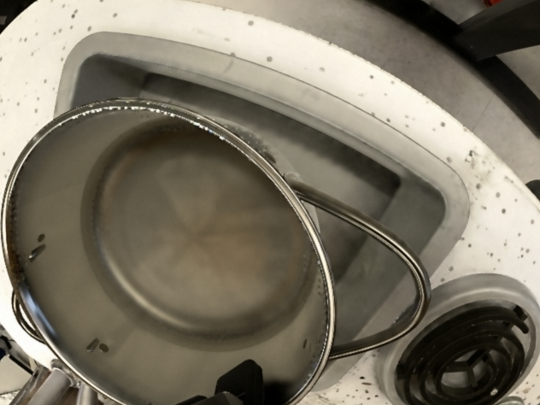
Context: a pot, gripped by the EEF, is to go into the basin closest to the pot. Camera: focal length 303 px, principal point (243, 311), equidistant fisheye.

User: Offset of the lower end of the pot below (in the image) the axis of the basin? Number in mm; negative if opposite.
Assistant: -4.4
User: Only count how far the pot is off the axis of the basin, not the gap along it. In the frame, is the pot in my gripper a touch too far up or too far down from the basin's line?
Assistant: up
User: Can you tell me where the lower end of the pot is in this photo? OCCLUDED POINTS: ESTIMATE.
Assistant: (196, 238)
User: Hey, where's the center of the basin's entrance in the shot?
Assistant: (206, 226)
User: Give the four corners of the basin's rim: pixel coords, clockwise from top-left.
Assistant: (81, 51), (455, 204), (312, 384), (55, 260)
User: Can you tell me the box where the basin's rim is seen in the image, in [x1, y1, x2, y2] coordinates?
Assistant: [55, 51, 455, 384]
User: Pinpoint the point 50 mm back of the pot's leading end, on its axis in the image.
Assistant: (144, 293)
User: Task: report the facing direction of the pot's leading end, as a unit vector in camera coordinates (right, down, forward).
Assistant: [0.24, -0.58, 0.78]
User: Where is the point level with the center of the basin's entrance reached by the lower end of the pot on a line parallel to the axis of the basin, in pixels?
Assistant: (213, 219)
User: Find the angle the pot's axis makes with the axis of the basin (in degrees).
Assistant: 1 degree
